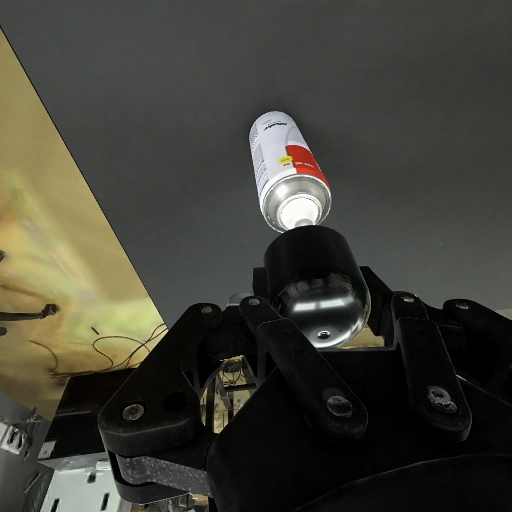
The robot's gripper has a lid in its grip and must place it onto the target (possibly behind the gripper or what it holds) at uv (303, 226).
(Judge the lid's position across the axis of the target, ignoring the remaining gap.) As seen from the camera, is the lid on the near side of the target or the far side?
far
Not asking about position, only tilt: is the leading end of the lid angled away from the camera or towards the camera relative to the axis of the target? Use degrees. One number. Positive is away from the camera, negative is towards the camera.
4
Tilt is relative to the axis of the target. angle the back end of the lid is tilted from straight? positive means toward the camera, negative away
+4°
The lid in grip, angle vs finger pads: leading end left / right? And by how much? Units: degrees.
0°
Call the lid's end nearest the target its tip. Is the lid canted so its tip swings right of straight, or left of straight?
Right
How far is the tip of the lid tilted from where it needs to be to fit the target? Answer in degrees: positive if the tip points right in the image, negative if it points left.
+2°
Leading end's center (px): (306, 261)
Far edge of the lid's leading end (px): (316, 290)
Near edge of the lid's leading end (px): (295, 227)
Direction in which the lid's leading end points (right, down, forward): [-0.01, -0.63, 0.78]
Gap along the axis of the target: 28.5 mm
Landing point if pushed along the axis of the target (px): (298, 233)
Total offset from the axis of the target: 6.0 mm
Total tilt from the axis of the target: 5°
